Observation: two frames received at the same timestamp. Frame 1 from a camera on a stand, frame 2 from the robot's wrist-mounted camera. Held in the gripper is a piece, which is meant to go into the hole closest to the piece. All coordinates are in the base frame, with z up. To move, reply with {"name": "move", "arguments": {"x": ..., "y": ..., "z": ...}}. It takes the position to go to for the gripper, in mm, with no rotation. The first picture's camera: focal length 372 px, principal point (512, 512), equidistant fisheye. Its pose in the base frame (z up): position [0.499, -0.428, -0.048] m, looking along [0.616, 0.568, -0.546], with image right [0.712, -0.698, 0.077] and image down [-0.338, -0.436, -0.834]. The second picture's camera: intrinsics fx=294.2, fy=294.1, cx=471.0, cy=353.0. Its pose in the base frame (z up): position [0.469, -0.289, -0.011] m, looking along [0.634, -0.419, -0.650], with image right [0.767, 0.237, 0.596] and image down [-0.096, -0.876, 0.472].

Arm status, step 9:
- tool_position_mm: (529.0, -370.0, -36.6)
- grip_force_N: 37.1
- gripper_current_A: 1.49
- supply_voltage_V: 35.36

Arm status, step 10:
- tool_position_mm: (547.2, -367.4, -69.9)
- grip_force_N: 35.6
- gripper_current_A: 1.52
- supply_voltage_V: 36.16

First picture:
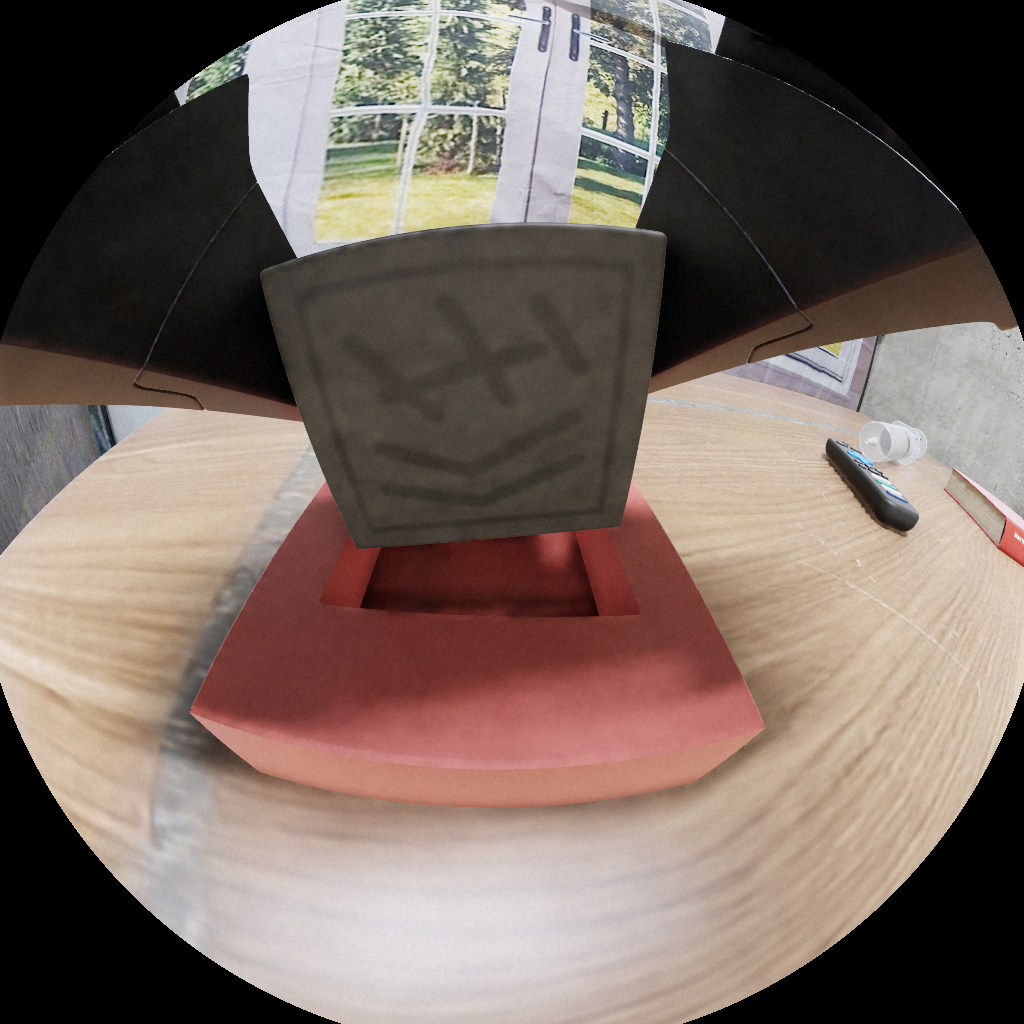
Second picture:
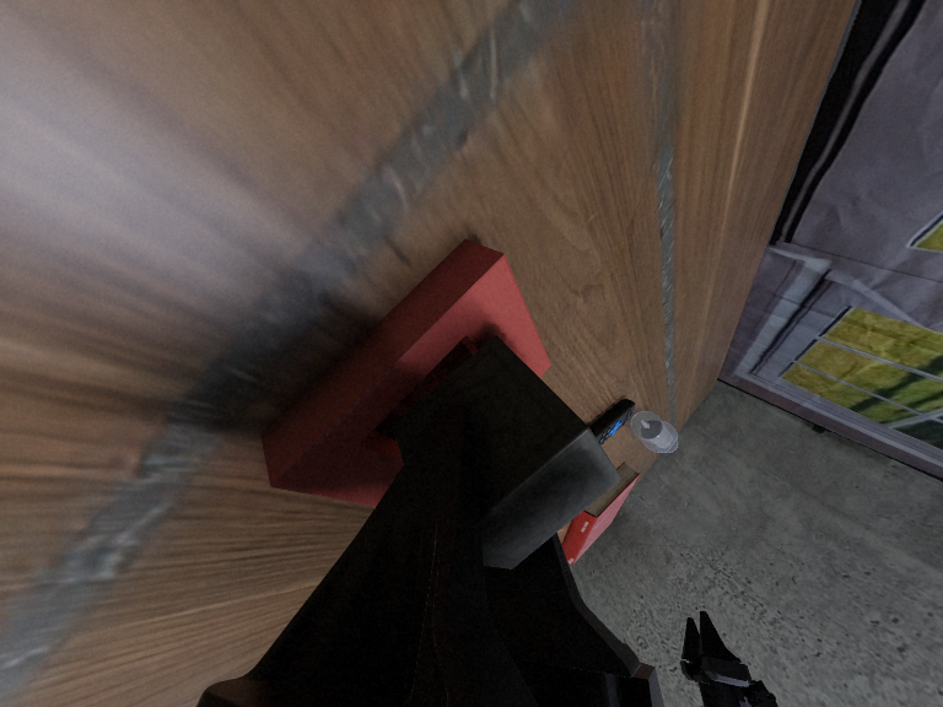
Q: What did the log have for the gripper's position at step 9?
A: (529.0, -370.0, -36.6)
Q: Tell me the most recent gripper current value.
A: 1.52 A
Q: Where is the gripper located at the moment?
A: (547.2, -367.4, -69.9)
